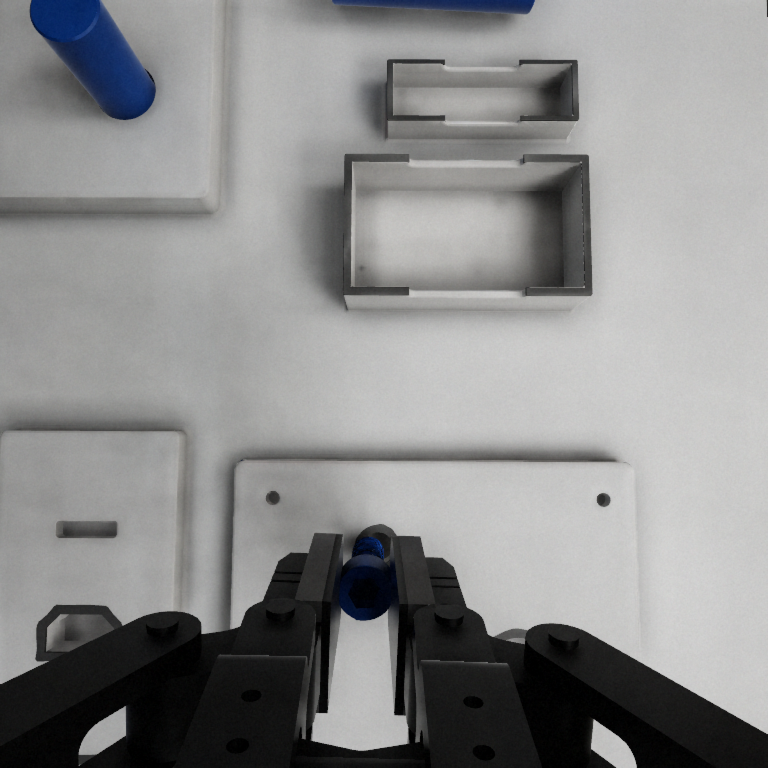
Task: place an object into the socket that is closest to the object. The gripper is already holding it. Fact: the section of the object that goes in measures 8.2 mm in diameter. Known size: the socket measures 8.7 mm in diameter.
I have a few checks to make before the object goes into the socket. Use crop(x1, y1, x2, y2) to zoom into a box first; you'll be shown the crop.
crop(320, 520, 420, 620)
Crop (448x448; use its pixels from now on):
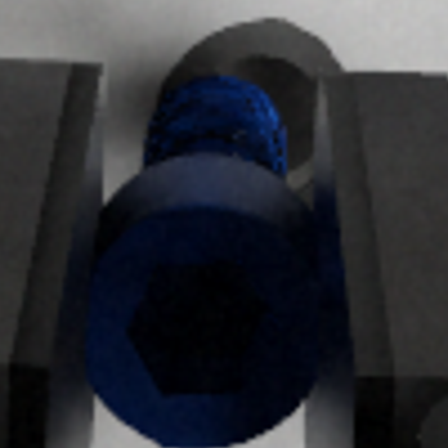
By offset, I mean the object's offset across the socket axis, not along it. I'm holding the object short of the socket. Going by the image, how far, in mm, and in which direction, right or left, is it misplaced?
2.5 mm, left
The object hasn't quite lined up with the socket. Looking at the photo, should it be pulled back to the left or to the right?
It should be pulled back to the right.
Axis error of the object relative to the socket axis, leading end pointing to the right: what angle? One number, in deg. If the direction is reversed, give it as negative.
0
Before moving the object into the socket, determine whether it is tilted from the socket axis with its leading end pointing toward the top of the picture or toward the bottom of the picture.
up
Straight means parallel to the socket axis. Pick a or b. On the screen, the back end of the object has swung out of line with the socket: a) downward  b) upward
a
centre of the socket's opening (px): x=258, y=129
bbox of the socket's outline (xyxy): [187, 56, 331, 203]
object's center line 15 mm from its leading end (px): x=208, y=234
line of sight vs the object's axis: 19°
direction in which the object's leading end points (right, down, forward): [0.00, -0.09, 1.00]
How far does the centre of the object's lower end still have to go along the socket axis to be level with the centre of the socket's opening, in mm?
Can't tell exactly when looking along the axis: roughly 0 to 14 mm. A side view would settle it.
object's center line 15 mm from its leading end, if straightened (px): x=207, y=182
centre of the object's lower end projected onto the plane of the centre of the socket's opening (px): x=217, y=132
